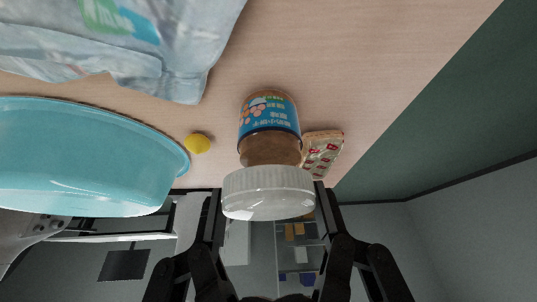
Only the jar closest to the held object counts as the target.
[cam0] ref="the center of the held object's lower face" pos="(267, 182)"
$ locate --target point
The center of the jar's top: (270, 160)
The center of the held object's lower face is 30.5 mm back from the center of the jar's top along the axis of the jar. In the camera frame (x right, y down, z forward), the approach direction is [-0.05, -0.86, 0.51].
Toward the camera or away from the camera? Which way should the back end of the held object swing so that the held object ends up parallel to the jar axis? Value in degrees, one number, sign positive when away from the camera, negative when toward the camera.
-1
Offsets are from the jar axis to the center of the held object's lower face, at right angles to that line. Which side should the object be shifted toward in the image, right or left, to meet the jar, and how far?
Right, 3.7 mm
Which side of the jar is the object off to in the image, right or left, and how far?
Left, 3.7 mm
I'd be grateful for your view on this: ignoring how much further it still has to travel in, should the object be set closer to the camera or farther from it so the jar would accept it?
farther
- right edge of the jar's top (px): (301, 159)
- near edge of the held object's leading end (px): (265, 164)
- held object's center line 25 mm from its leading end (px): (269, 215)
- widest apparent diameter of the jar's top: 62 px
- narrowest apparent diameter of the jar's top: 29 px
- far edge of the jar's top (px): (271, 172)
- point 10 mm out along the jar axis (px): (271, 169)
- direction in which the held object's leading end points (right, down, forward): [-0.06, -0.87, 0.49]
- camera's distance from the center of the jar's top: 16.6 cm
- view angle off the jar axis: 63 degrees
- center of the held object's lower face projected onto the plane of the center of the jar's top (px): (266, 149)
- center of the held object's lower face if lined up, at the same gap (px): (272, 190)
